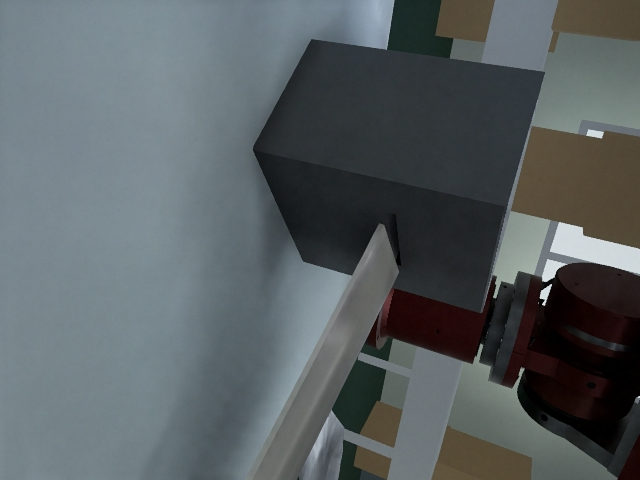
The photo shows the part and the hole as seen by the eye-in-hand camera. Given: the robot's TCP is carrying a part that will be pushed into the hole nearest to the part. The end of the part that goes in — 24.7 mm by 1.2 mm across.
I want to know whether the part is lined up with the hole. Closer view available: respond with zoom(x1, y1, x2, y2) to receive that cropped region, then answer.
zoom(130, 90, 520, 480)
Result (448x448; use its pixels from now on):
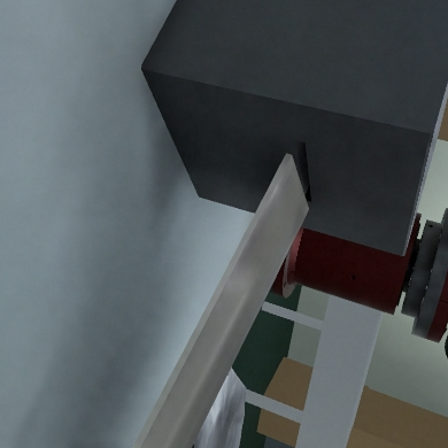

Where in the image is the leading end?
(299, 181)

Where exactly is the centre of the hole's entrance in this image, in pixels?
(304, 173)

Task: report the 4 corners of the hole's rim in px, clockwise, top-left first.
(295, 140), (305, 142), (311, 201), (303, 199)

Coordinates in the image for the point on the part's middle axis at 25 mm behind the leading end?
(246, 287)

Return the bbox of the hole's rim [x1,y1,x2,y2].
[295, 140, 311, 201]

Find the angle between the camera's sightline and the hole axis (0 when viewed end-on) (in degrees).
64

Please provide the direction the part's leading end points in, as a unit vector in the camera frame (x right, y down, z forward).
[0.46, -0.81, 0.37]

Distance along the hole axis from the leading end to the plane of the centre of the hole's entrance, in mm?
1.1 mm

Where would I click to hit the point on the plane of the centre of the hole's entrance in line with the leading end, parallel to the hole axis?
(301, 176)

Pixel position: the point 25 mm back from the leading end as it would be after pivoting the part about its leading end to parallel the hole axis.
(258, 291)

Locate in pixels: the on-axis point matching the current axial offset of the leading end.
(302, 178)

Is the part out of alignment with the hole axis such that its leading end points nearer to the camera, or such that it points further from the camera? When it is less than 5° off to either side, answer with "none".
none

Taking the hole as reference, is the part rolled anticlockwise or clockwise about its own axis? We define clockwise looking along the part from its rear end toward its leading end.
anticlockwise

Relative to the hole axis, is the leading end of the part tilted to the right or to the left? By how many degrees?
6° right

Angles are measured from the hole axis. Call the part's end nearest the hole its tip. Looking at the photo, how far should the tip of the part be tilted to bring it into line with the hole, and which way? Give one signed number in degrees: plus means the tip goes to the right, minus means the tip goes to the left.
-6°

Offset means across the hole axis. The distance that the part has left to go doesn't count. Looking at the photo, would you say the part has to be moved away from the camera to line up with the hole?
No

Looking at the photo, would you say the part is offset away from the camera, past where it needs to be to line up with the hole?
Yes
